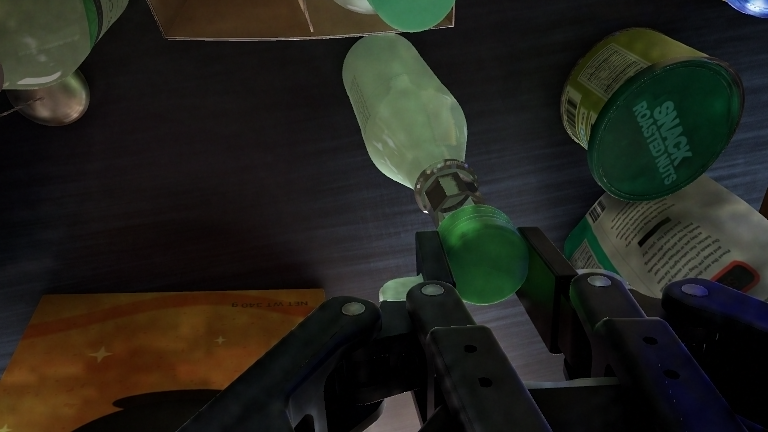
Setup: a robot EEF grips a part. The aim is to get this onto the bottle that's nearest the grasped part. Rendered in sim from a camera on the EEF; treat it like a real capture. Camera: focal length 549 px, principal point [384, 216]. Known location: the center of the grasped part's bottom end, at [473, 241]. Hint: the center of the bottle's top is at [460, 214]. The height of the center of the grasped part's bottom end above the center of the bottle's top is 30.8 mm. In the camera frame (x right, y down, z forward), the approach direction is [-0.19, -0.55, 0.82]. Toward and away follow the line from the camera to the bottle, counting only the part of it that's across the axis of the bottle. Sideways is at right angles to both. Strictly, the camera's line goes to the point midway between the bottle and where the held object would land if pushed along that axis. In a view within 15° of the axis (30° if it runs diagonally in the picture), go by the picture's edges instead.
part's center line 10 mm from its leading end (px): [480, 255]
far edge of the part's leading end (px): [490, 273]
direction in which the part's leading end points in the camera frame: [-0.06, -0.35, 0.93]
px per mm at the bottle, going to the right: 2.7
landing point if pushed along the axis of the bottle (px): [445, 191]
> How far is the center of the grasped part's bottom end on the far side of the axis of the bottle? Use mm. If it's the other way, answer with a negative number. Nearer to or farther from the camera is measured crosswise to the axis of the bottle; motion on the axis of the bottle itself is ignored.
-12.4
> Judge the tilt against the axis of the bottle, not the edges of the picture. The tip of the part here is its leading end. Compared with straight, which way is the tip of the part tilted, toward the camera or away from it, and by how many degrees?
Away from the camera, 15°
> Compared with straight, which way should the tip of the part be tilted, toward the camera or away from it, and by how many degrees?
Toward the camera, 15°
